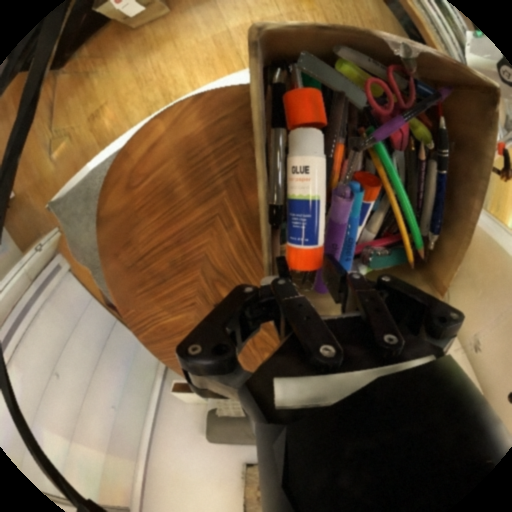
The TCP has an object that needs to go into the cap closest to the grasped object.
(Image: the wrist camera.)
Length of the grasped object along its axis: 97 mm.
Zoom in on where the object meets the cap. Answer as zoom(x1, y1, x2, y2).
zoom(230, 80, 410, 260)
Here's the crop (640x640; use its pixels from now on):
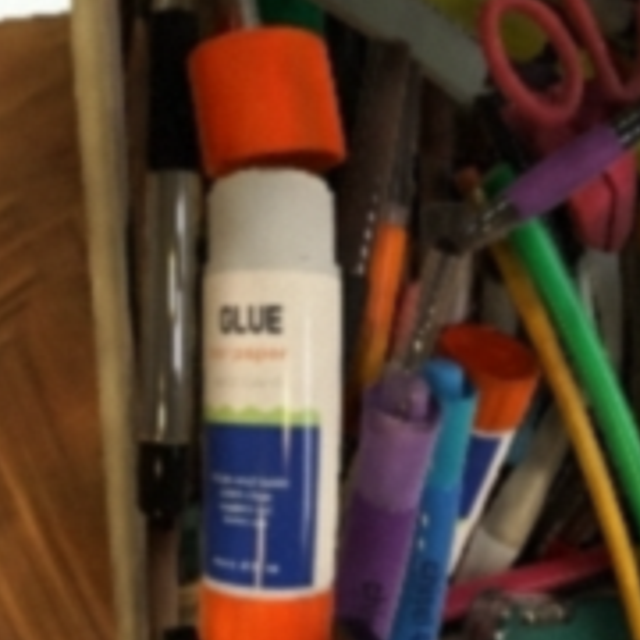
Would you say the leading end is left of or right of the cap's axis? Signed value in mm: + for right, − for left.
-2
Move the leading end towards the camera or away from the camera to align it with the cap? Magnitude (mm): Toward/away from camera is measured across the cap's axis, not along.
Hard to tell from this view: probably between 9 mm towards and 5 mm away. I'd look again from closer, or from another side.
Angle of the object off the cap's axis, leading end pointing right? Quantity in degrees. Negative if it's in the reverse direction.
6
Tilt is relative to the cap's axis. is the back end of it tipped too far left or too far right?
left
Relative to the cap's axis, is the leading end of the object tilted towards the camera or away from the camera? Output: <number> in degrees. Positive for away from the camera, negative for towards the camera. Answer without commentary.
5
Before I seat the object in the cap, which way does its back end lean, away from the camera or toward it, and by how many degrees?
Toward the camera, by 5 degrees.
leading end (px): (269, 182)
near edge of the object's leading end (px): (266, 165)
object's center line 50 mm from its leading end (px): (276, 432)
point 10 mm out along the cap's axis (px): (284, 214)
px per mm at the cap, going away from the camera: 1.1
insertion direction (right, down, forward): [-0.16, -0.93, -0.32]
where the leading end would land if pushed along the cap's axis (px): (266, 167)
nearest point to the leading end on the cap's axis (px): (278, 181)
